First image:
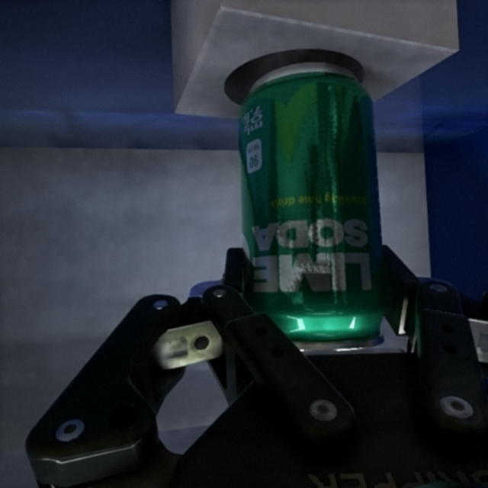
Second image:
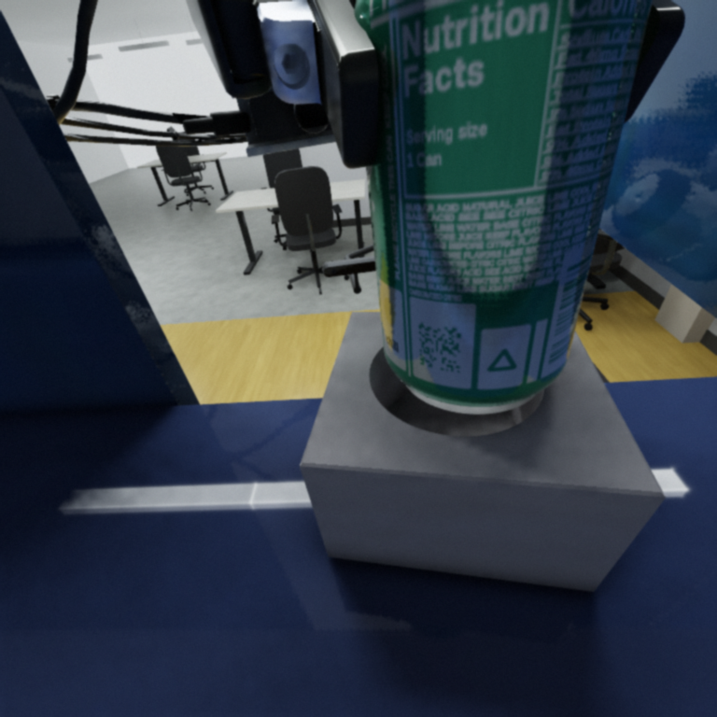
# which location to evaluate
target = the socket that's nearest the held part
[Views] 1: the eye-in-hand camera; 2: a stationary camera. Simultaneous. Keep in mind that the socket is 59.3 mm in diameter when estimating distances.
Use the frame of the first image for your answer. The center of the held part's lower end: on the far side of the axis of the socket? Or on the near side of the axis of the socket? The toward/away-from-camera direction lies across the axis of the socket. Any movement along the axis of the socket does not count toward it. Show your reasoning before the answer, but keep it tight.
The first image: leading end at (302, 92), socket at (292, 86)
The second image: leading end at (468, 369), socket at (452, 370)
Let g be the gap along the axis, d the offset away from the first image's camera, and s the offset to the right in the first image
s ≈ 4.2 mm
In the first image it looks 3.1 mm out along the axis: 0.92 g + 0.4 d - 0.01 s = 3.1
In the second image it looks 1.1 mm out along the axis: 0.77 g - 0.53 d + 0.35 s = 1.1
Solving: g = 1.9 mm, d = 3.5 mm
=> Far side
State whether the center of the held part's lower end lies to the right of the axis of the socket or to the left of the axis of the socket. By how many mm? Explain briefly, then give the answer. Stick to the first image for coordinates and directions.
Leading end at (302, 92), socket at (292, 86)
Gap along the axis ≈ 1.9 mm
Pushed straight in, it lands at (302, 88)
Its miss has a component of 9.8 px right
Scale that way ≈ 2.34 px/mm
Offset = 9.8 / 2.34 = 4.2 mm
=> 4.2 mm right
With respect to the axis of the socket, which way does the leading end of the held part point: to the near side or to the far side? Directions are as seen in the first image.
Far side
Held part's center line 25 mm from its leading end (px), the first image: (305, 147)
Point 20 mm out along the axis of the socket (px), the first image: (294, 132)
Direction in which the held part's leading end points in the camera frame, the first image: [-0.03, -0.99, 0.11]
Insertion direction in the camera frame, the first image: [-0.04, -1.00, 0.03]
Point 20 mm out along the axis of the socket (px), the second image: (456, 323)
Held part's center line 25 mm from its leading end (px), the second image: (472, 303)
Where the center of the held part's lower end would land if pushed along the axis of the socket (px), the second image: (468, 373)
